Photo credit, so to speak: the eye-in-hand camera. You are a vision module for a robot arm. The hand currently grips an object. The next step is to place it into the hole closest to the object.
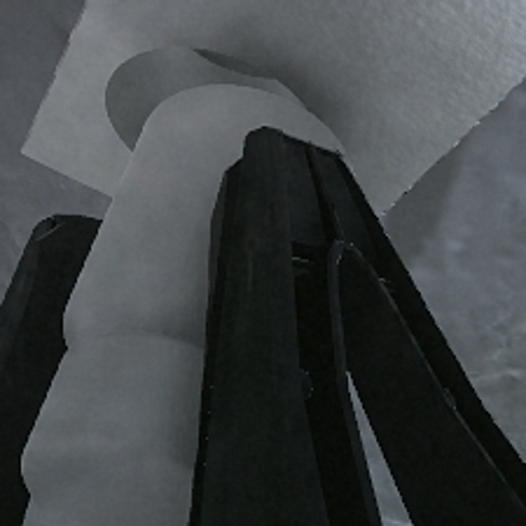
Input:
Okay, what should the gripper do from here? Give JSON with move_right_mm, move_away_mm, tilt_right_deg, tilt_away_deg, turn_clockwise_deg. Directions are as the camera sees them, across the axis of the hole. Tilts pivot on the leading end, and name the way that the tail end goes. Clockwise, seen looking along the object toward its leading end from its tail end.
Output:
{"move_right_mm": -6.4, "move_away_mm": 2.5, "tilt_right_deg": 0, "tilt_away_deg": 6, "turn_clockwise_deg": 0}
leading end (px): (247, 157)
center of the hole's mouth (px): (209, 127)
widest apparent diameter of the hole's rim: 224 px
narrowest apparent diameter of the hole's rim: 136 px
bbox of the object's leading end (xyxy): [148, 77, 351, 229]
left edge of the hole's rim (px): (105, 90)
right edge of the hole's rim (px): (317, 165)
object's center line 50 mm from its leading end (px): (140, 507)
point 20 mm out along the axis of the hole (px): (168, 242)
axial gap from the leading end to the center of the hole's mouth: 4.6 mm
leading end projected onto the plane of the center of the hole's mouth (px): (255, 132)
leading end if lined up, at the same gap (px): (200, 151)
